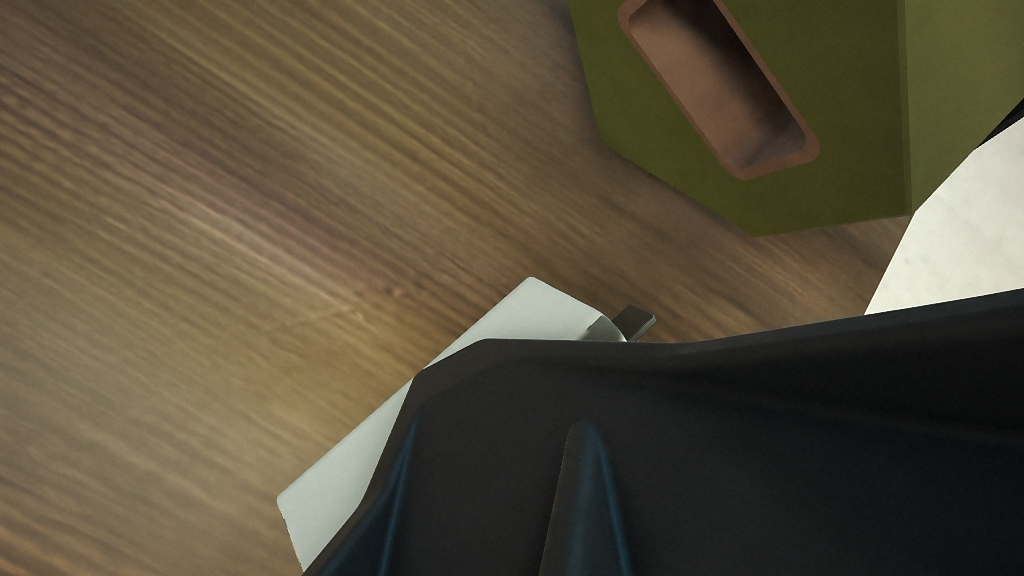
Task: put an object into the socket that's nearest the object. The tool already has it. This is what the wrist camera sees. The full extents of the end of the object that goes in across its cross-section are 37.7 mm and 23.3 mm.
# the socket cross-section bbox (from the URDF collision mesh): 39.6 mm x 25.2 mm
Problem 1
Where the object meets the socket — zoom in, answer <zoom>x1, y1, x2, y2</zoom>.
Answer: <zoom>474, 0, 1024, 550</zoom>
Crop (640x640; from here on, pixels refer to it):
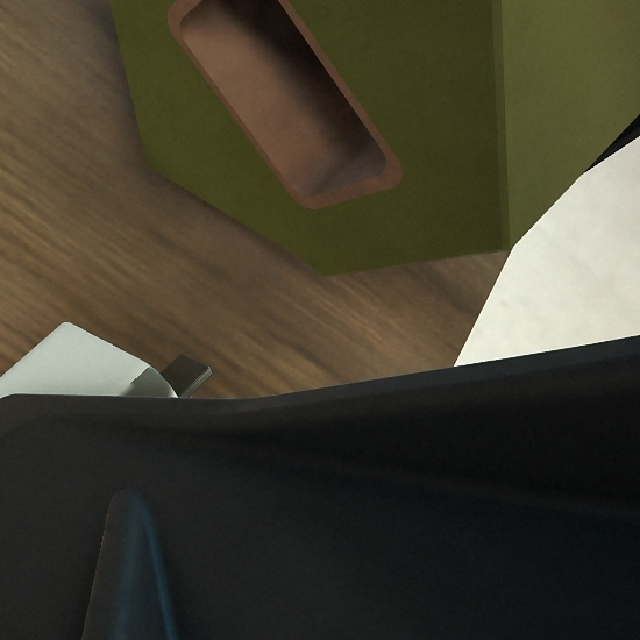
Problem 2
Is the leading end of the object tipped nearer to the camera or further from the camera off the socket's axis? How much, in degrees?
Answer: Nearer, 1°
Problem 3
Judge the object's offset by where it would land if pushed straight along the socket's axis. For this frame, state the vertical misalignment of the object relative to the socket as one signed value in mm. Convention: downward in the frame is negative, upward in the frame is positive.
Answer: -27 mm
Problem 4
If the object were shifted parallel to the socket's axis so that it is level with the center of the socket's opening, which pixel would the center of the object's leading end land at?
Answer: [443, 172]
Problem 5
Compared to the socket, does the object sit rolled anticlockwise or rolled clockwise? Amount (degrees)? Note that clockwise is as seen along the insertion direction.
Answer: Clockwise, 22°
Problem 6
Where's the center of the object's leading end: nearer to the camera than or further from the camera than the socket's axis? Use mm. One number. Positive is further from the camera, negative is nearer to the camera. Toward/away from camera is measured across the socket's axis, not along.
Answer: -14
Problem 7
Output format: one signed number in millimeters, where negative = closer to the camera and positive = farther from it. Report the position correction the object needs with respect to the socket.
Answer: 14
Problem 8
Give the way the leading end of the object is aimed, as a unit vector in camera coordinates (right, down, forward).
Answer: [0.74, -0.65, 0.20]
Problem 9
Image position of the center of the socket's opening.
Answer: [276, 93]
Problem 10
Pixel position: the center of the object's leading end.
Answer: [216, 395]
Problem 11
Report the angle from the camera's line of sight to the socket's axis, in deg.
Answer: 54°
